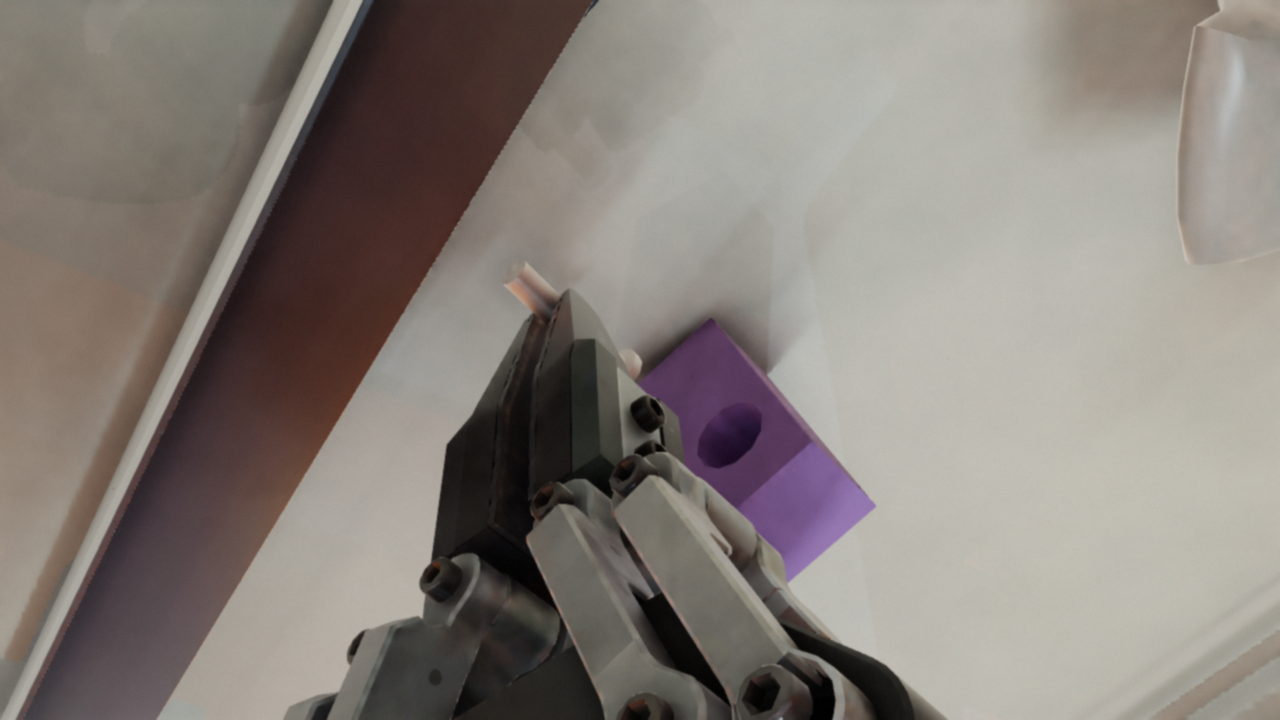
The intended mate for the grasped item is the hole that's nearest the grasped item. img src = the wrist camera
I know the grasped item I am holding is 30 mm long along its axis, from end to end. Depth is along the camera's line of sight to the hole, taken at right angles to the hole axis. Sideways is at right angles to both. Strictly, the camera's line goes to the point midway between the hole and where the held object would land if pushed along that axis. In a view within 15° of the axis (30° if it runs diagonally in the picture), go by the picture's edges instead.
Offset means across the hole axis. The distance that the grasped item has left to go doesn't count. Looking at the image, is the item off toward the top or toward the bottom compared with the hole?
It's off toward the bottom of the image.
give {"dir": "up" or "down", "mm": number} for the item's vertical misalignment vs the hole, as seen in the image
{"dir": "down", "mm": 6}
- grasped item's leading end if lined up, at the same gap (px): (647, 356)
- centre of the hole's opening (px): (729, 434)
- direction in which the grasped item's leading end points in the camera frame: [0.62, 0.61, 0.49]
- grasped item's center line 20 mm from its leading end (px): (551, 308)
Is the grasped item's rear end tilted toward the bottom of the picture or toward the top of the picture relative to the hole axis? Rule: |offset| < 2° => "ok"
ok
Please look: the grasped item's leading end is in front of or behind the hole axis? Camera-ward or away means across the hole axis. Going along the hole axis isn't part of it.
behind
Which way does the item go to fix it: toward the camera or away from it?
Toward the camera, 2 mm.
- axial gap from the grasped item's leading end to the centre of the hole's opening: 27 mm
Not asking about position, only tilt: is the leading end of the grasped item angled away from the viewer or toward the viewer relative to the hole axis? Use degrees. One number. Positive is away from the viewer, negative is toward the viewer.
-3
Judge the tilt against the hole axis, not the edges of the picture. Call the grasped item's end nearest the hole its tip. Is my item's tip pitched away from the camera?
No.
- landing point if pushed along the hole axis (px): (704, 452)
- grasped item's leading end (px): (621, 376)
